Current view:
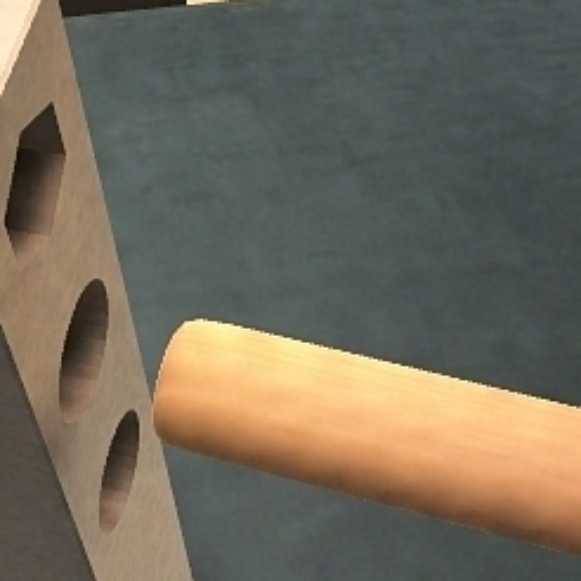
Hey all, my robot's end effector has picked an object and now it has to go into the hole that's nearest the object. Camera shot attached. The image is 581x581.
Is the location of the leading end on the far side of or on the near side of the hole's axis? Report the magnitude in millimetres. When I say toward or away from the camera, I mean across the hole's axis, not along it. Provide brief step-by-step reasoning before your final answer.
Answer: Leading end at x=166, y=378, hole at x=84, y=351
Gap along the axis ≈ 10.9 mm
Pushed straight in, it lands at x=74, y=359
Its miss has a component of 8.2 px to the near side
Scale that way ≈ 2.44 px/mm
Offset = 8.2 / 2.44 = 3.4 mm
Answer: near side, 3.4 mm
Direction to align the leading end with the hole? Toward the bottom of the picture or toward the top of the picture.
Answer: up
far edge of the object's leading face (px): x=177, y=379
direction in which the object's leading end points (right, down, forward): [-0.92, -0.24, 0.31]
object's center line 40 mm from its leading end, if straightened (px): x=544, y=453
